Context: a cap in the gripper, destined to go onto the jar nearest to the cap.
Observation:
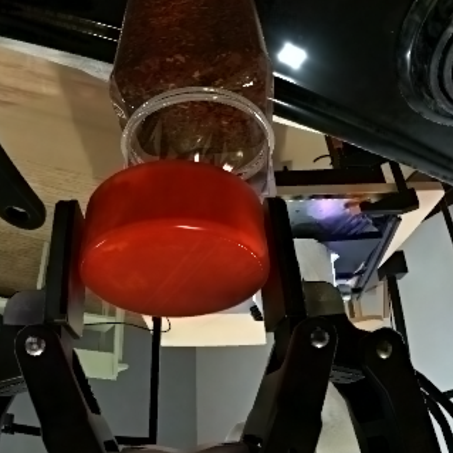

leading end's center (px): (173, 222)
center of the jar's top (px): (198, 200)
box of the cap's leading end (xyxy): [86, 158, 261, 266]
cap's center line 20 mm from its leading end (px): (173, 277)
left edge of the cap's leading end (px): (86, 222)
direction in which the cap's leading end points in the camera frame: [-0.02, -0.74, 0.67]
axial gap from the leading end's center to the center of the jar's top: 7 mm
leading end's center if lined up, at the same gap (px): (199, 219)
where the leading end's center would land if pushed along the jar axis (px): (174, 203)
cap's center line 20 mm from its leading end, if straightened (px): (173, 281)
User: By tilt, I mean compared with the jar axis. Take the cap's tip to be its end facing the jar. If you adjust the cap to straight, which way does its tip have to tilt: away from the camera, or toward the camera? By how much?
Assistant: Toward the camera, 9 degrees
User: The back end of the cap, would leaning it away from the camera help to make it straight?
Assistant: Yes
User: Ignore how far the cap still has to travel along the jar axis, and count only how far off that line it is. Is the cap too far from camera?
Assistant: Yes
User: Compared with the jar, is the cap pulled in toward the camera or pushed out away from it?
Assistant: Pushed out
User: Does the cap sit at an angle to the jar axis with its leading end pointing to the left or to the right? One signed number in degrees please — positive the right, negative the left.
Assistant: -1
